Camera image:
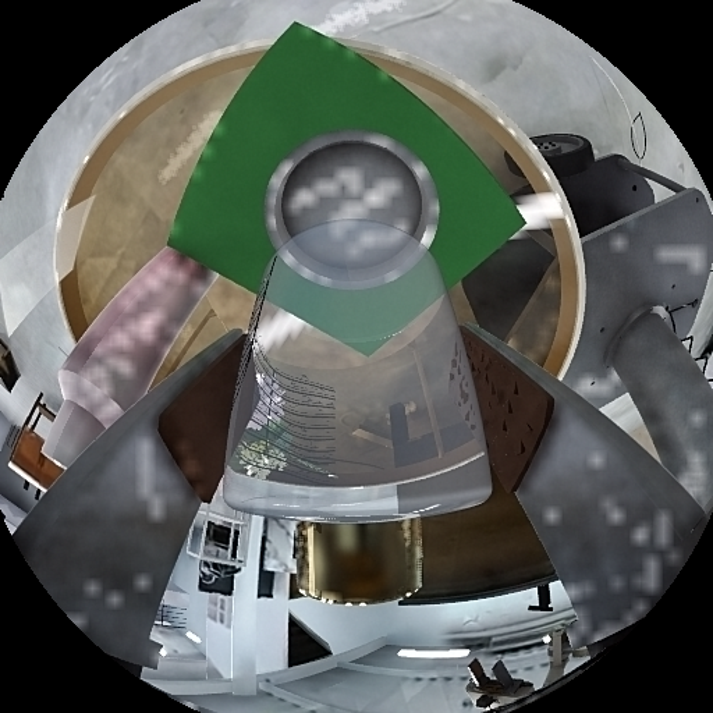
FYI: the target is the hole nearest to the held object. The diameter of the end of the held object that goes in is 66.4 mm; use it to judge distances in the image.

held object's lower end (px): (352, 292)
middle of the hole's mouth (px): (351, 216)
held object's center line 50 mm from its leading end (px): (355, 425)
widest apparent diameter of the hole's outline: 154 px
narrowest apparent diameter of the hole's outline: 140 px
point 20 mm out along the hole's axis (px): (350, 231)
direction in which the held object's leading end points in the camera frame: [-0.03, -0.86, 0.52]
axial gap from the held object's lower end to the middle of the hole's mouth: 30.8 mm
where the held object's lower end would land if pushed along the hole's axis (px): (352, 257)

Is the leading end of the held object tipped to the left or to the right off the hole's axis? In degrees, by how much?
left, 1 degree

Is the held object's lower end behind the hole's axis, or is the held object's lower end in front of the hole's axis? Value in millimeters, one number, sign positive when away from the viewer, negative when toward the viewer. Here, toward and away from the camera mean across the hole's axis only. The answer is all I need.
20.6

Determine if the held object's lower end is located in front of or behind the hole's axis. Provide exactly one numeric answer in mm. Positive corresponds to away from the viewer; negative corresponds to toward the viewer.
20.6

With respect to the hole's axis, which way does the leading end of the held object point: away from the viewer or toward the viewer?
toward

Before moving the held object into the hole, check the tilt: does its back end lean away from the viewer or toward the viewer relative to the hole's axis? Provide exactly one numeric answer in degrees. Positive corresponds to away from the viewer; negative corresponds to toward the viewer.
12
